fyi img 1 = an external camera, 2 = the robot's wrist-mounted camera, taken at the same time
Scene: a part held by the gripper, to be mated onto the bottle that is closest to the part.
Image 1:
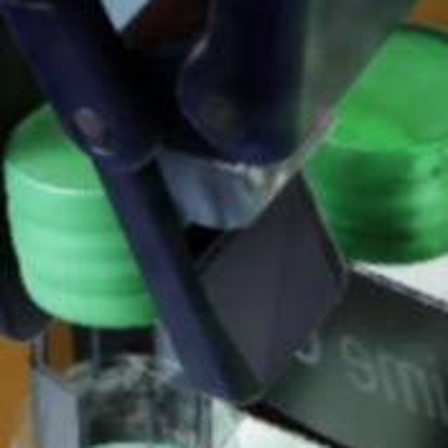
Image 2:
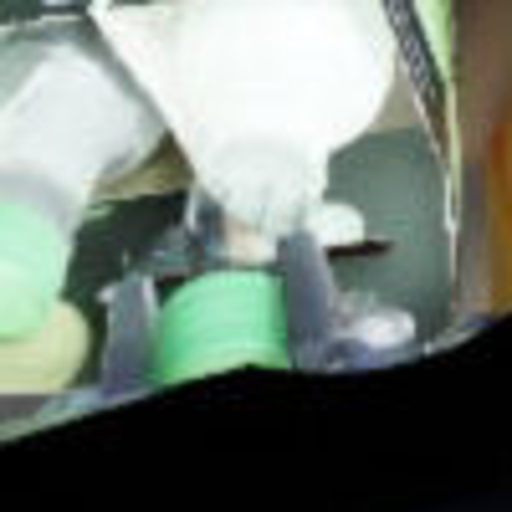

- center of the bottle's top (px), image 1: [119, 339]
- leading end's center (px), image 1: [138, 270]
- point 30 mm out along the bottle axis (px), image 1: [108, 132]
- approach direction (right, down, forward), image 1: [0.06, 0.73, 0.68]
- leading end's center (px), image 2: [232, 318]
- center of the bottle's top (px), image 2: [242, 271]
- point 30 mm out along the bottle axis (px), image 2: [215, 401]
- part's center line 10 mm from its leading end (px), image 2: [236, 362]
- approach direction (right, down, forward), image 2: [0.17, -0.51, 0.84]
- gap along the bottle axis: 0.0092 m
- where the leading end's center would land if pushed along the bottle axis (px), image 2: [240, 281]
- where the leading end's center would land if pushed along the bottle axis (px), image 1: [141, 332]
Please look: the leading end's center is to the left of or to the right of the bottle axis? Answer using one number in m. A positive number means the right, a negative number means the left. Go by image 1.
0.0025
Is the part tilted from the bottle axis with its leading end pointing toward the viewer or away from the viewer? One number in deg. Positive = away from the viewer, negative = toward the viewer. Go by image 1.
-10.7
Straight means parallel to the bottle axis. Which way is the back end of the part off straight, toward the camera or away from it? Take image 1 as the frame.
Away from the camera, by 10.7°.
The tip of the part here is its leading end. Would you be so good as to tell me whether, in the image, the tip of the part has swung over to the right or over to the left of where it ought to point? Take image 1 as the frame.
It has swung 6.4° over to the right.
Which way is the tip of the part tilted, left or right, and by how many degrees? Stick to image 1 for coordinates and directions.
Right, 6.4 degrees
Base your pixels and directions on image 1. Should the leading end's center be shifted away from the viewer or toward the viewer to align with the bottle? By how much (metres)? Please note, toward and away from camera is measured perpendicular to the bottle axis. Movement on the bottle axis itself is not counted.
toward, 0.0011 m
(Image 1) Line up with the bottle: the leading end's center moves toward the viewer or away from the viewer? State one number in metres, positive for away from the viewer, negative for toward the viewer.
-0.0011
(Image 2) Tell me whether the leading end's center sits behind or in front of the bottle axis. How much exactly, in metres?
behind, 0.0027 m
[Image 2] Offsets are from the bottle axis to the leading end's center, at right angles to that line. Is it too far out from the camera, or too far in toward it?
Too far out from the camera, 2.7 mm.
